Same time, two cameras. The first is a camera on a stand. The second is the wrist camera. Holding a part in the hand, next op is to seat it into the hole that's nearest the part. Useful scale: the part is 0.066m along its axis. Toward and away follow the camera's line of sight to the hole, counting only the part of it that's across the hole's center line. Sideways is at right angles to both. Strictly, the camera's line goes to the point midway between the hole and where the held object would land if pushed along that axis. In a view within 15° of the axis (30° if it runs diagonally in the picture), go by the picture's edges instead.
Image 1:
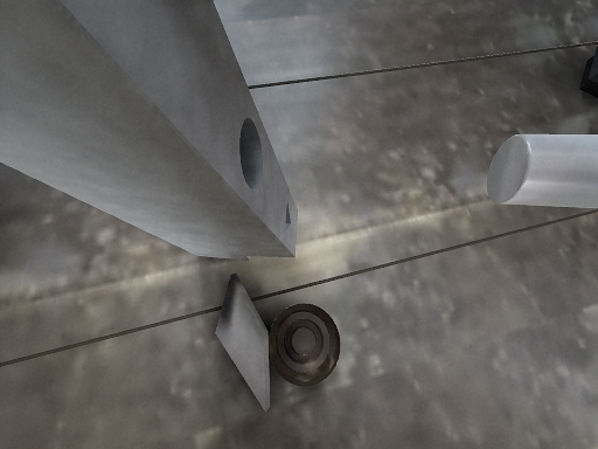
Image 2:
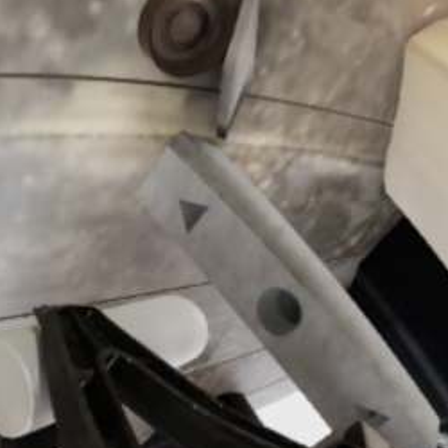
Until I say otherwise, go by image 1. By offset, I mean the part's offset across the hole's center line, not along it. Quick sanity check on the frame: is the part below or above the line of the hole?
Below
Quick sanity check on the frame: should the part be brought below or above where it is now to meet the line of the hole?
Above
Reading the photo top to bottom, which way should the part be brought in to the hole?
Toward the top
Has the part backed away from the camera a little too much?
Yes
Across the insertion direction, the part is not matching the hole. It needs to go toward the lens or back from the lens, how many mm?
Toward the lens, 4.6 mm.
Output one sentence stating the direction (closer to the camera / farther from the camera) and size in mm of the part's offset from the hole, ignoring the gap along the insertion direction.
The part is 4.6 mm farther from the camera.
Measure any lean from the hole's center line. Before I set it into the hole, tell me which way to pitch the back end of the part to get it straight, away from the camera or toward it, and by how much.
Away from the camera by 5°
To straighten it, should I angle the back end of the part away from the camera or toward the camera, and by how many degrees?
Away from the camera, 5 degrees
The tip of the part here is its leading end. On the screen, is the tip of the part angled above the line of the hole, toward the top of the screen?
Yes
